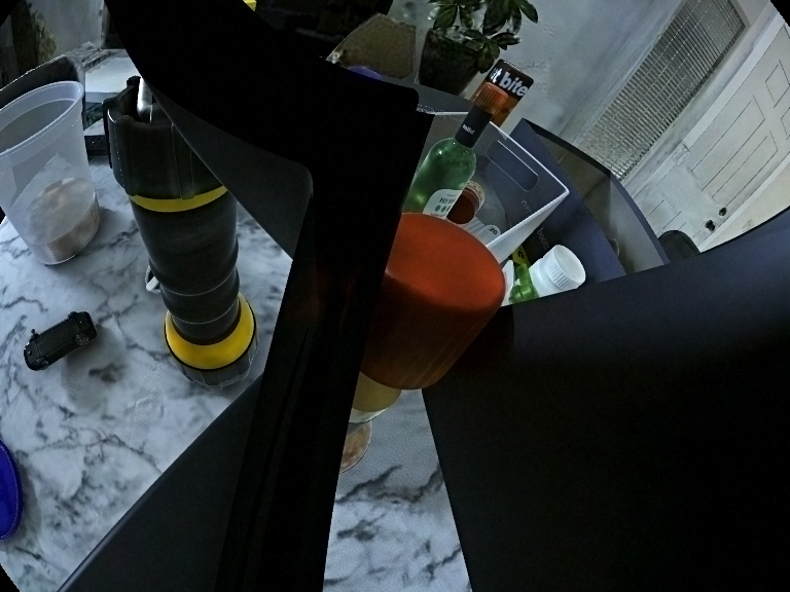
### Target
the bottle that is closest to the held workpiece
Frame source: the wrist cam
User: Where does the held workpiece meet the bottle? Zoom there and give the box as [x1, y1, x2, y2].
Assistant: [270, 190, 580, 500]
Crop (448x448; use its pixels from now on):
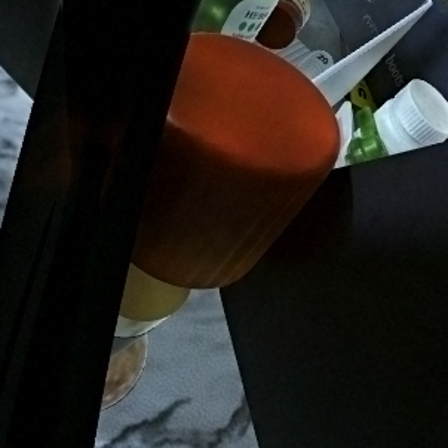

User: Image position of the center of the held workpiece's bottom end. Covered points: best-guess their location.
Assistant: [184, 212]

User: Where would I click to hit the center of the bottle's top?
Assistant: [141, 267]

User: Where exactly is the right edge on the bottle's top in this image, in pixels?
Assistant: [194, 274]

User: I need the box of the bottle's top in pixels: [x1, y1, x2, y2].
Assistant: [86, 217, 193, 321]

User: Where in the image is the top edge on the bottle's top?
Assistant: [143, 217]

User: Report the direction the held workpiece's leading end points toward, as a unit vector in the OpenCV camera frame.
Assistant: [-0.33, 0.67, 0.67]

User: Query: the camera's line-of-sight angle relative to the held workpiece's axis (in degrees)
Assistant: 42°

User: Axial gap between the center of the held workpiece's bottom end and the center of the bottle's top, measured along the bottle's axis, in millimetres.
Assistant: 25.3 mm

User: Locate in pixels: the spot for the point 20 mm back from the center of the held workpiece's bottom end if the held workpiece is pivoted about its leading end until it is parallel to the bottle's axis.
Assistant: [253, 129]

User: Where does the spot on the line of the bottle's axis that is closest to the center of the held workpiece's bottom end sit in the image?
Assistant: [193, 207]

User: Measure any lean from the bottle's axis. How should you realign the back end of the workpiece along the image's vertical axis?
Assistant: Tilt it down

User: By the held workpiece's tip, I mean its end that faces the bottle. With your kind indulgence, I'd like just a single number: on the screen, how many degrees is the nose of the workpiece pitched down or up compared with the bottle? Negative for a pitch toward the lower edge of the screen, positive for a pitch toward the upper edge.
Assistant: -10°

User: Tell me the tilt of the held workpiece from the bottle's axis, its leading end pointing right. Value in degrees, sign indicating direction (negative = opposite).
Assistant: +1

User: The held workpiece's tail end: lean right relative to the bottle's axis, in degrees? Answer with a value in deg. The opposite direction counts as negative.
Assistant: -1

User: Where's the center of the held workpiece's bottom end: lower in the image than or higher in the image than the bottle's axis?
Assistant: lower

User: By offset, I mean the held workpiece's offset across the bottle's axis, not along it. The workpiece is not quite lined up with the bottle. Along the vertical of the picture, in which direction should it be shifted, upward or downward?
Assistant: Upward

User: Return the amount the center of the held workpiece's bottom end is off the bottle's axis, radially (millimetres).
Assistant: 1.7 mm
